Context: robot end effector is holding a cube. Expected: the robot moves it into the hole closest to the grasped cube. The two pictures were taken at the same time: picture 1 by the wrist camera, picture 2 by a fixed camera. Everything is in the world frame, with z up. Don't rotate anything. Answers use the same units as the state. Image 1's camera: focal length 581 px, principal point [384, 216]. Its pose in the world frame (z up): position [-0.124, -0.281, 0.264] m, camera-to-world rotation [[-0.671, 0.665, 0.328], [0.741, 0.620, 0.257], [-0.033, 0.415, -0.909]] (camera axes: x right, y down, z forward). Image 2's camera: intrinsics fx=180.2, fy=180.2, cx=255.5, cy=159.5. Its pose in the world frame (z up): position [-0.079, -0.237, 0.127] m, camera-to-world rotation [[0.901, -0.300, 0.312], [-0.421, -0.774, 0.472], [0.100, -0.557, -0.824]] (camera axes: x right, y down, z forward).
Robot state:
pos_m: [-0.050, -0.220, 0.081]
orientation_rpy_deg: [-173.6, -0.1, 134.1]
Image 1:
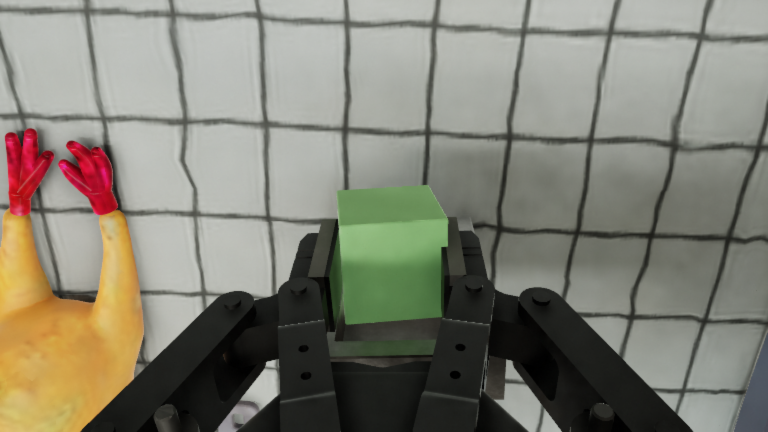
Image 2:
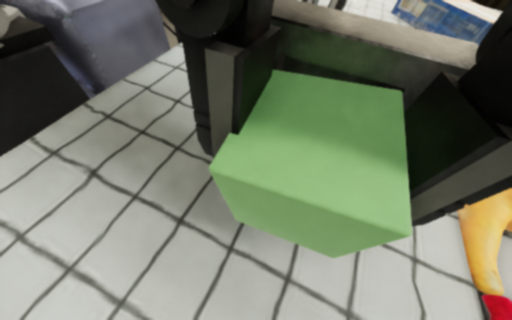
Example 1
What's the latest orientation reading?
[-173.6, -0.1, 134.1]
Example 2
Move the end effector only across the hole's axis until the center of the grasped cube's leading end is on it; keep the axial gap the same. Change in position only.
[0.000, 0.000, -0.004]
